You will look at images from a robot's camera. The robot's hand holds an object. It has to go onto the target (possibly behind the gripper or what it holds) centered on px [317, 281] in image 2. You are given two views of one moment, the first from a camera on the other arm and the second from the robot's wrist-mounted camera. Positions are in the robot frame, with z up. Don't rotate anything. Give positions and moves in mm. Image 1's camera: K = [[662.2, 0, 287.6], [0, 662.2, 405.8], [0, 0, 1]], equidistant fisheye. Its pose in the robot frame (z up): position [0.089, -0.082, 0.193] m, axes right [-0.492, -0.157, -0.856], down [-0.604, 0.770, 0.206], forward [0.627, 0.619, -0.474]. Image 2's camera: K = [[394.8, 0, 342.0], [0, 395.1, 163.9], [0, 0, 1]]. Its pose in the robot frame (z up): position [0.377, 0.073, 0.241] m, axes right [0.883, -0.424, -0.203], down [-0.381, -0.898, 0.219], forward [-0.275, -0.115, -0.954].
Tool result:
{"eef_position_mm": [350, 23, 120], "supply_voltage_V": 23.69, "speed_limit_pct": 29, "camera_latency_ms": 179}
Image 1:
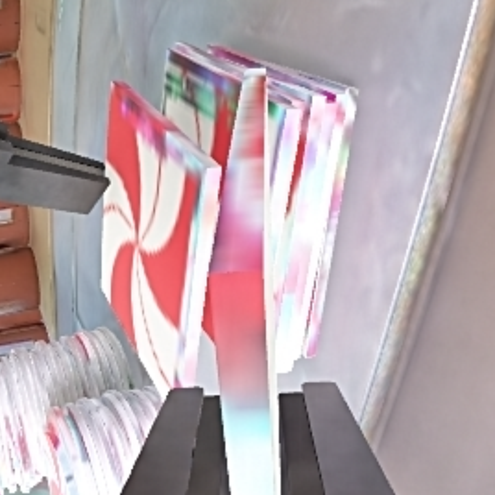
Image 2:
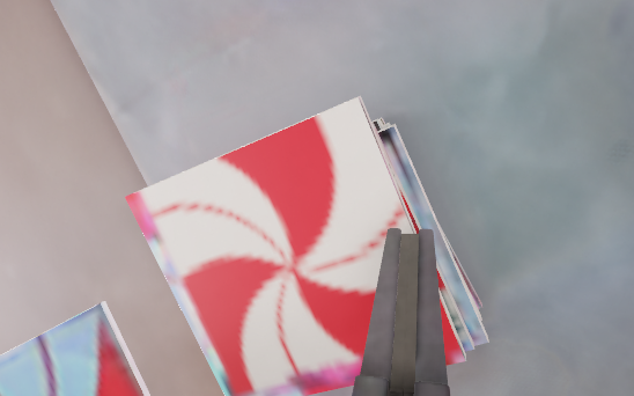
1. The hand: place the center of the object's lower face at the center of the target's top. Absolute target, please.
[348, 8, 102]
